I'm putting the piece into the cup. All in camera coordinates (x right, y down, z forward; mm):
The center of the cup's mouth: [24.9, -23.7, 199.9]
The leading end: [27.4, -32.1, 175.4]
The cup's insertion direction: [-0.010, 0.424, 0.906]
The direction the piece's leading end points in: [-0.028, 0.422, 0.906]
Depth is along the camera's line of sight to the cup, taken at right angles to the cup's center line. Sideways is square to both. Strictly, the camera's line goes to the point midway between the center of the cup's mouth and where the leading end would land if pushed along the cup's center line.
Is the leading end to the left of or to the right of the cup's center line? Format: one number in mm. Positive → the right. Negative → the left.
3
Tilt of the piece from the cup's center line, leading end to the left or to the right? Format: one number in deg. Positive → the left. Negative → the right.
1
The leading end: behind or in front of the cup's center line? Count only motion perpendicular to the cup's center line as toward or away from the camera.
in front
